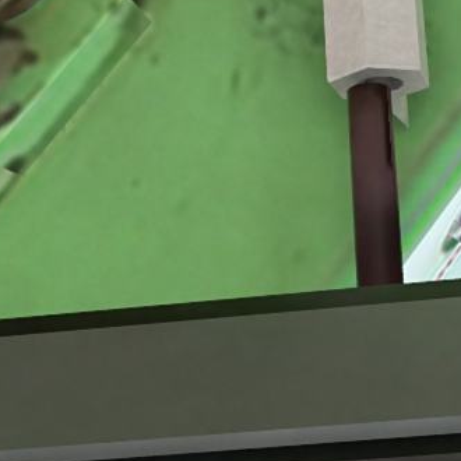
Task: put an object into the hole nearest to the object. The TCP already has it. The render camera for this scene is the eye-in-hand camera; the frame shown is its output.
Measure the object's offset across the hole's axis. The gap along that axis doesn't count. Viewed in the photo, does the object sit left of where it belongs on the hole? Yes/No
Yes
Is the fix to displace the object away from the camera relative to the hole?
Yes
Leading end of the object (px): (368, 91)
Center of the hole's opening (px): (379, 84)
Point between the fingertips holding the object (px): (385, 395)
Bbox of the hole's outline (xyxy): [355, 76, 403, 93]
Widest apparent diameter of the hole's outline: 48 px
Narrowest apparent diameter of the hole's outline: 16 px
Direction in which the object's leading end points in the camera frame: [-0.06, -0.95, 0.31]
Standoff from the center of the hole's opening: 2 mm
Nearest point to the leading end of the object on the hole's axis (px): (380, 97)
